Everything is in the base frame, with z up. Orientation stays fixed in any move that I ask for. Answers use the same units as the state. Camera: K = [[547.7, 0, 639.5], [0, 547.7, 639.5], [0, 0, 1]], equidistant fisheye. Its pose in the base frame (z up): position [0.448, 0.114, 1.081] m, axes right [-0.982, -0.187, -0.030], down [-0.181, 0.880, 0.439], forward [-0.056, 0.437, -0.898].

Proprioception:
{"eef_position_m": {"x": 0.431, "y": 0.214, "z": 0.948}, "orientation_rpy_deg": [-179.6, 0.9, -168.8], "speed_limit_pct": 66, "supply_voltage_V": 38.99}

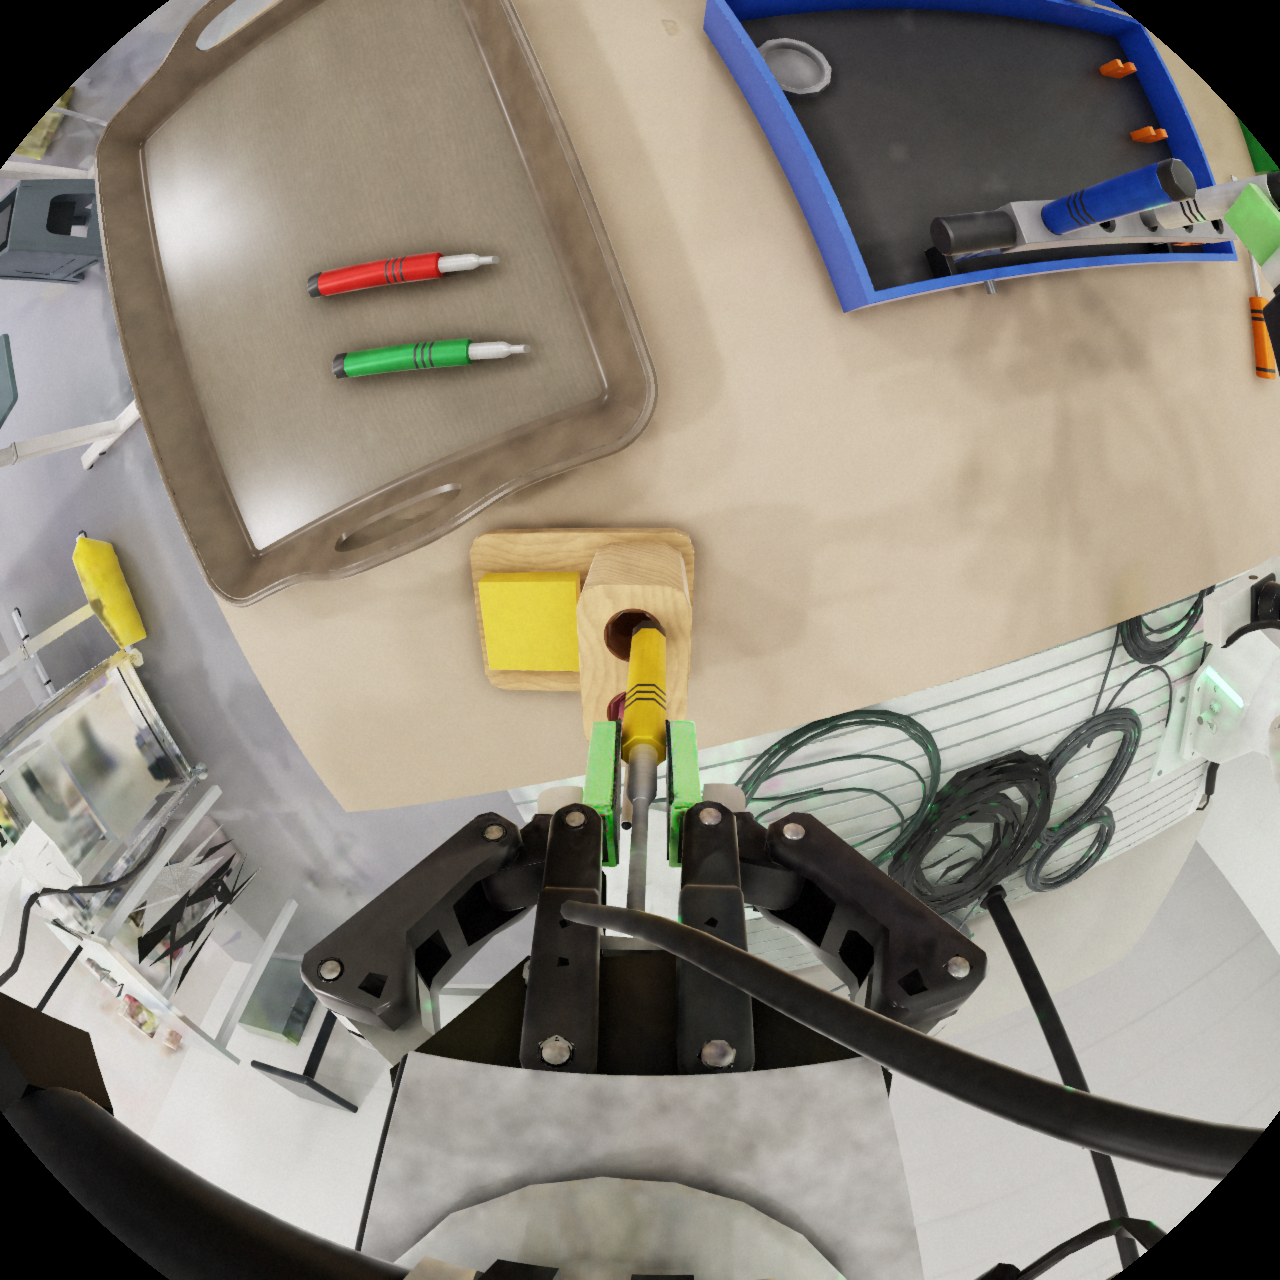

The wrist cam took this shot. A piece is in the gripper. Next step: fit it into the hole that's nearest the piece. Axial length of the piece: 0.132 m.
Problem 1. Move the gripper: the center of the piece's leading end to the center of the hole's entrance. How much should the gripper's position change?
{"x": 0.006, "y": 0.003, "z": -0.002}
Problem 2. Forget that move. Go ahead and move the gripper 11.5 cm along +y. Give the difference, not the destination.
{"x": 0.000, "y": 0.115, "z": 0.000}
